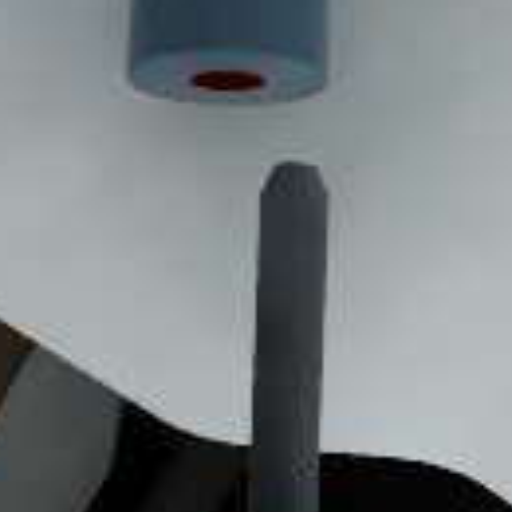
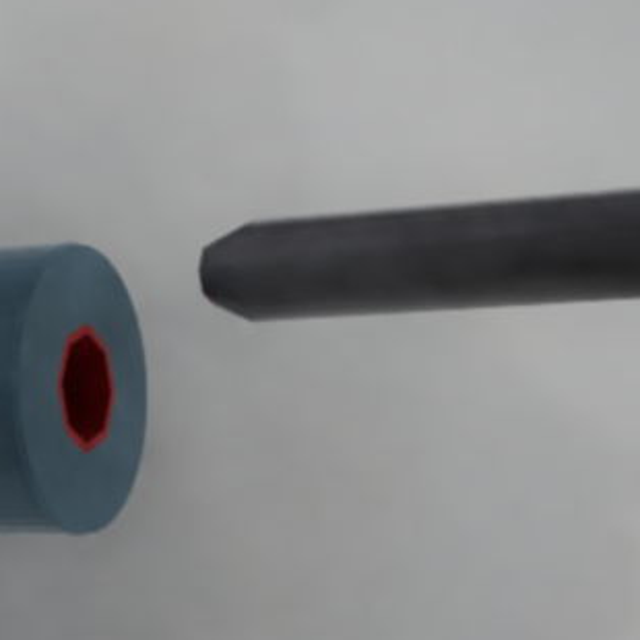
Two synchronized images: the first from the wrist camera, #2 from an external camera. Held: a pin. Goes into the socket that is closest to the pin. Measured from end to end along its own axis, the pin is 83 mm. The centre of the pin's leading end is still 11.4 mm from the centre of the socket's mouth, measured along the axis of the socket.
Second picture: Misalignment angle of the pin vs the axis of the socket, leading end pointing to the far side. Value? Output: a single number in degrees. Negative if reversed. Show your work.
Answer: If it were straight, the pin would be seen about 67° from end-on
It's seen about 65° from end-on
Its rear end leans 67 - 65 = 2° to the near side, so its leading end points to the far side
=> +2
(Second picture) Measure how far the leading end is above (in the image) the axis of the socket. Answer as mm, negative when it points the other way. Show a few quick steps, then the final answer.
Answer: Leading end at [210, 274], socket at [87, 388]
Gap along the axis ≈ 11.4 mm
Pushed straight in, it lands at [88, 280]
Its miss has a component of 107.2 px toward the top of the picture
Scale that way ≈ 11.59 px/mm
Offset = 107.2 / 11.59 = 9.2 mm
=> +9.2
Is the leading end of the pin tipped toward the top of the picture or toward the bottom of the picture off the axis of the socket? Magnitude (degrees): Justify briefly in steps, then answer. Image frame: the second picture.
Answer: Leading end at [210, 274]
30 mm back along its center line: [556, 248]
If it were straight, that would be at [561, 253]
The difference has a component of 5.2 px toward the top of the picture
At about 12.77 px/mm, that's 5.2 / 12.77 = 0.4 mm
Its rear end leans asin(0.4 / 30) = 1° that way, so its leading end points toward the bottom of the picture
=> 1° down
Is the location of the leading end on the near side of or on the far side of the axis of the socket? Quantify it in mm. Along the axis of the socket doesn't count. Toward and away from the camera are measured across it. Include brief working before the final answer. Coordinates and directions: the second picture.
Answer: The second picture: leading end at [210, 274], socket at [87, 388]
The first picture: leading end at [295, 166], socket at [227, 81]
Let g be the gap along the axis, d the offset away from the second picture's camera, and s the offset downward in the second picture
s ≈ -9.3 mm
In the second picture it looks 10.7 mm out along the axis: 0.9 g + 0.44 d + 0.01 s = 10.7
In the first picture it looks 8.4 mm across the axis (right is positive): 0.57 d - 0.82 s = 8.4
Solving: g = 11.3 mm, d = 1.4 mm
=> 1.4 mm to the far side
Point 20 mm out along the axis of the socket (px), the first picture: [222, 239]
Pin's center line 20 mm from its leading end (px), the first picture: [289, 333]
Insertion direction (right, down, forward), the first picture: [0.03, -0.99, -0.13]
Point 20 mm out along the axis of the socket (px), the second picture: [305, 380]
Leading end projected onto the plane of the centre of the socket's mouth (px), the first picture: [297, 74]
